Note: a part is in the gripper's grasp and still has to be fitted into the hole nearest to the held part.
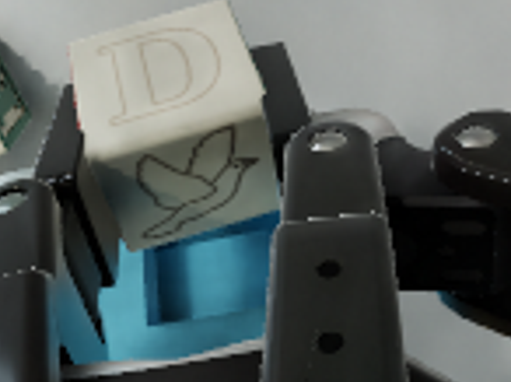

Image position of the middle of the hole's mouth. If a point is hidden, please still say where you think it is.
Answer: (214, 255)
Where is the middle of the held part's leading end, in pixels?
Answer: (191, 174)
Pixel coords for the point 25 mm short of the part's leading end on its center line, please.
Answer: (166, 88)
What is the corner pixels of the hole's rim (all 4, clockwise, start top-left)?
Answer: (140, 215), (275, 188), (299, 298), (146, 327)
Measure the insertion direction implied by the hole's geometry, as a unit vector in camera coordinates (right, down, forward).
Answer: [0.17, 0.75, 0.64]
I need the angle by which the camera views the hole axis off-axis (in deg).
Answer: 38°
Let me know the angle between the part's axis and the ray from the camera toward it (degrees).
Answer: 38°
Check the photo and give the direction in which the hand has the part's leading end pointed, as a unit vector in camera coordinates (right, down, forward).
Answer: [0.14, 0.68, 0.72]
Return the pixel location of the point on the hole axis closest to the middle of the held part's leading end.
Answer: (193, 186)
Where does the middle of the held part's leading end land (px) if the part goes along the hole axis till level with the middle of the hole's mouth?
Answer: (212, 243)
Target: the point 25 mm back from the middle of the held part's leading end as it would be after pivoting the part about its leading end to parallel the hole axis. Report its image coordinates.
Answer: (163, 78)
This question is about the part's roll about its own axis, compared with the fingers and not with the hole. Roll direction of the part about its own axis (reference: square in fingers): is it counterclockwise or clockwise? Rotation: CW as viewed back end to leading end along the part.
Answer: Counterclockwise
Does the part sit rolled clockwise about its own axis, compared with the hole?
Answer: No
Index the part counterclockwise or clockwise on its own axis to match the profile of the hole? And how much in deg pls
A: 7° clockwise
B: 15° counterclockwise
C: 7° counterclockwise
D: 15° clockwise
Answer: A
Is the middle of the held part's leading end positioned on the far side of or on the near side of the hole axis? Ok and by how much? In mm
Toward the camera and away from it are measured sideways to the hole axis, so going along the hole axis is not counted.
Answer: Far side, 3 mm
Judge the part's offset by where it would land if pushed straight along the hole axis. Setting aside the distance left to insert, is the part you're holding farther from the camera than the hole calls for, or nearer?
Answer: Farther
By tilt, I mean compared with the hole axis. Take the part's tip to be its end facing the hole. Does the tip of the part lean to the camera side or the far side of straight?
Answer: It leans to the far side, by 6°.
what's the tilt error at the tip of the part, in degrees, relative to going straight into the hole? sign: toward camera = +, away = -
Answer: -6°
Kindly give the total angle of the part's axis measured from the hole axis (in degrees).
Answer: 6°
